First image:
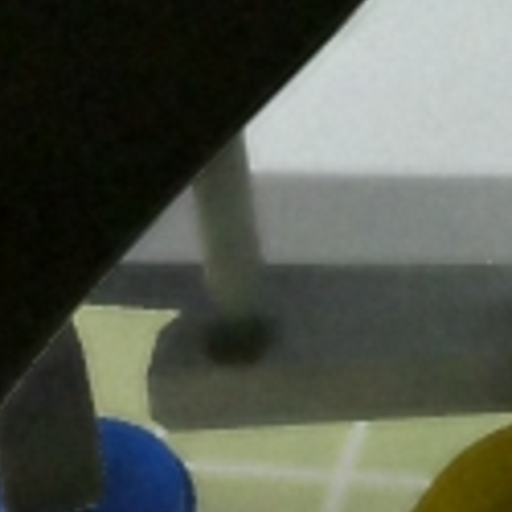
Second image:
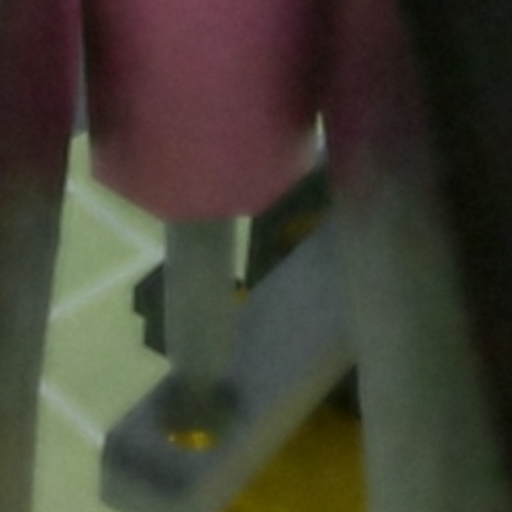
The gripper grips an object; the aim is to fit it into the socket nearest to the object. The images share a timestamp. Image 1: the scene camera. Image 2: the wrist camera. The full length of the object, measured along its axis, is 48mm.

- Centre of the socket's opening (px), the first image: (237, 339)
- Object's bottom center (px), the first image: (243, 319)
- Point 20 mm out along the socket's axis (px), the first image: (228, 155)
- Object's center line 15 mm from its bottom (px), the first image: (221, 182)
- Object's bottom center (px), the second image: (199, 387)
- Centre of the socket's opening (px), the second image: (196, 411)
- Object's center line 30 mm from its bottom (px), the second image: (200, 99)
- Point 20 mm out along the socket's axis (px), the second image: (213, 221)
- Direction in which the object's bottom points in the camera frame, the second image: [-0.04, 0.77, 0.64]
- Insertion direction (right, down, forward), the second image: [-0.09, 0.81, 0.57]
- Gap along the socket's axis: 2 mm
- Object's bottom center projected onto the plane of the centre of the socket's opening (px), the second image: (197, 404)
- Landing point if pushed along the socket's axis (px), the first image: (244, 336)
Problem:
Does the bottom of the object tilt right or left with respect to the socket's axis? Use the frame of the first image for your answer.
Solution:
Right
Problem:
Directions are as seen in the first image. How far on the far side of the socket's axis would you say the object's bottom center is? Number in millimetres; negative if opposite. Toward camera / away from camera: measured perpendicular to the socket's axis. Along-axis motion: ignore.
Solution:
0
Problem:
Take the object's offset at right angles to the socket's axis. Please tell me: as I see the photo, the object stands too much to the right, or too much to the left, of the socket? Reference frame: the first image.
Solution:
Too much to the right
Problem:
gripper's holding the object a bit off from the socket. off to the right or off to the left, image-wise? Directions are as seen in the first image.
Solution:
to the right
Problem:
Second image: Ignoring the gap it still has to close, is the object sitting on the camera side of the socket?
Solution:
No
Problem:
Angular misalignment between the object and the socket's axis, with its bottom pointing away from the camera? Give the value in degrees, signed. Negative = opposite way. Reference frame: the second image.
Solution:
4
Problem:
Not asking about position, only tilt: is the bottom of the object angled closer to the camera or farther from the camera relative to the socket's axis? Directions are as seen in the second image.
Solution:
Farther
